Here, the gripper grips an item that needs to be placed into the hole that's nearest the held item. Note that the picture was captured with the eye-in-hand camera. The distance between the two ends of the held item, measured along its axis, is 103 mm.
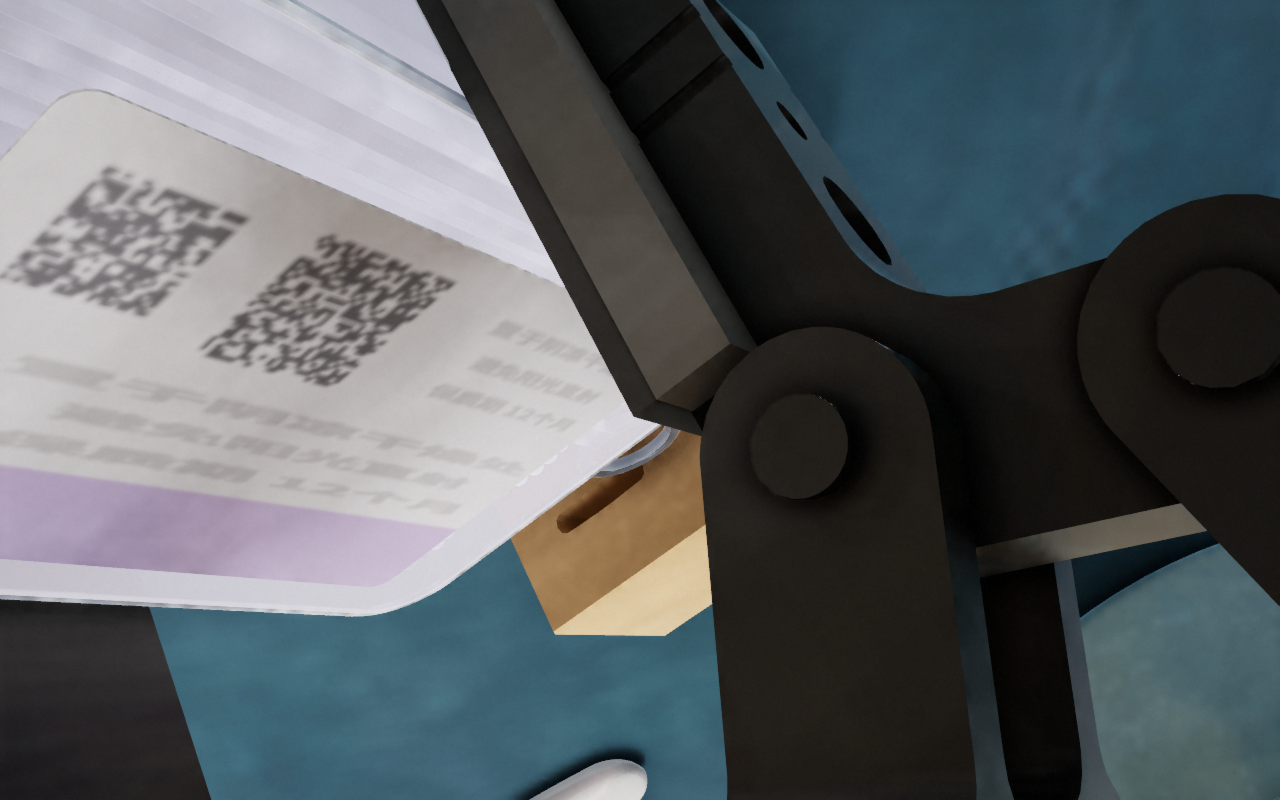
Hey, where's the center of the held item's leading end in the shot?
(658, 449)

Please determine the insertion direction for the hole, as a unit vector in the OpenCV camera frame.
[0.51, 0.15, 0.85]

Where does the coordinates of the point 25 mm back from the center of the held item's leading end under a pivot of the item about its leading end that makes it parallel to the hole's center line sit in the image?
(530, 418)

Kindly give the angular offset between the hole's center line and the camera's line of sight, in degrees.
33

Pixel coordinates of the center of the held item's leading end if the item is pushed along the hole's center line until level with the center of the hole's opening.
(665, 451)

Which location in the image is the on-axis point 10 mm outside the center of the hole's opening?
(551, 488)

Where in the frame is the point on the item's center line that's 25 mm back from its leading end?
(530, 414)

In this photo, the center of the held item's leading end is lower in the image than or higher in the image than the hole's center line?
Higher

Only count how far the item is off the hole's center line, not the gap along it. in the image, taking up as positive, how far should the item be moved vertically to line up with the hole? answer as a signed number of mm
-6.7 mm

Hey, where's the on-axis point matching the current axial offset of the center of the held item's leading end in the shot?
(591, 495)

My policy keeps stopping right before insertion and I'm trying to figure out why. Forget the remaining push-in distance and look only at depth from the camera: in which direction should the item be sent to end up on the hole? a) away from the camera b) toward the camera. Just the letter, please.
a

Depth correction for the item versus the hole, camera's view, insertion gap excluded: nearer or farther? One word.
farther

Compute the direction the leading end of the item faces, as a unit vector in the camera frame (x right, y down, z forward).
[0.51, 0.17, 0.84]

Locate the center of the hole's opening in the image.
(599, 497)

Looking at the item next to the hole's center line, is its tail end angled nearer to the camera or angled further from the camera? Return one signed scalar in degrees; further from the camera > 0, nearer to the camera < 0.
0

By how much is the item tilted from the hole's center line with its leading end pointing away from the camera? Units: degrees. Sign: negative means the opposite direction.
0

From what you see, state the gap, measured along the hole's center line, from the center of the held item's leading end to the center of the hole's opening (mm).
1.8

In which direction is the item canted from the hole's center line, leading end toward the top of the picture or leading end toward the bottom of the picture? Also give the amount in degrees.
1° down

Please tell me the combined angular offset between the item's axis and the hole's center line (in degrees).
1
